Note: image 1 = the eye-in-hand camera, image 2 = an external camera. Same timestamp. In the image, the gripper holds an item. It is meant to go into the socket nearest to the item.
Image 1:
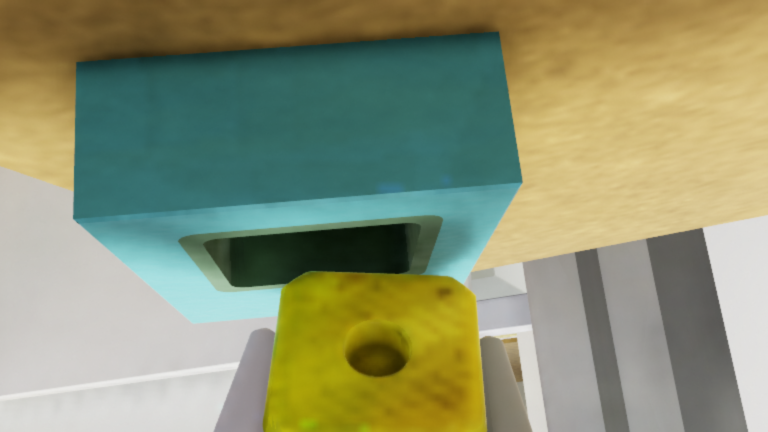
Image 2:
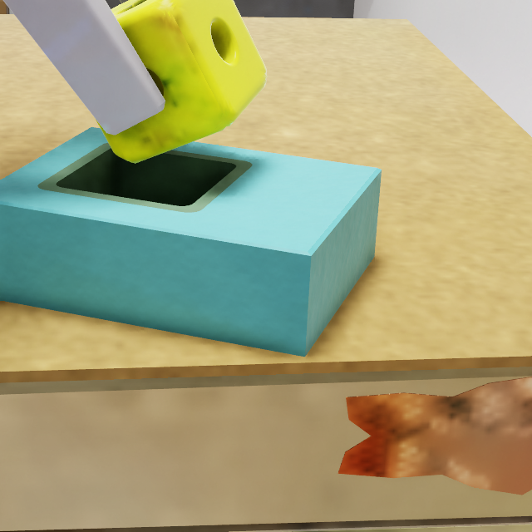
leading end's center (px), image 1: [377, 325]
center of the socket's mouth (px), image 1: [317, 258]
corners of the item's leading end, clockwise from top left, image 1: [285, 264], [473, 271], [455, 377], [294, 372]
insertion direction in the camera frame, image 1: [-0.10, -0.95, 0.30]
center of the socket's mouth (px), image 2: [148, 174]
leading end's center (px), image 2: [199, 124]
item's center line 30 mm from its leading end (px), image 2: [148, 26]
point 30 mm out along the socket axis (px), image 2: [149, 66]
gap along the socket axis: 12.6 mm
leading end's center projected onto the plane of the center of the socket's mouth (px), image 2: [198, 168]
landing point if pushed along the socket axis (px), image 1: [371, 266]
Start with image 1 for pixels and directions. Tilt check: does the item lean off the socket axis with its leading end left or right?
right
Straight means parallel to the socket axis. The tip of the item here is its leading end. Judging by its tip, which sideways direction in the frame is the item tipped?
Right
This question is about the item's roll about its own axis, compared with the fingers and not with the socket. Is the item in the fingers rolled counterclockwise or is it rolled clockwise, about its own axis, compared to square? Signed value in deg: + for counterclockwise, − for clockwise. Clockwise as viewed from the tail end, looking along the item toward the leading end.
1
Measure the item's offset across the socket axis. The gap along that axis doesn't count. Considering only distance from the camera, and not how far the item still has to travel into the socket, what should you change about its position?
Move it closer to the camera
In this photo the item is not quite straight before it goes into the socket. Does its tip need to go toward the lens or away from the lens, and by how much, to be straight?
Toward the lens, 28°
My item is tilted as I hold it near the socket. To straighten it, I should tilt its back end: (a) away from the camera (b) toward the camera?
a
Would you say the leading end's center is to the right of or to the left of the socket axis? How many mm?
right, 10.8 mm
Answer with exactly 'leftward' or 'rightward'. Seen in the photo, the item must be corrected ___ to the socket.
leftward
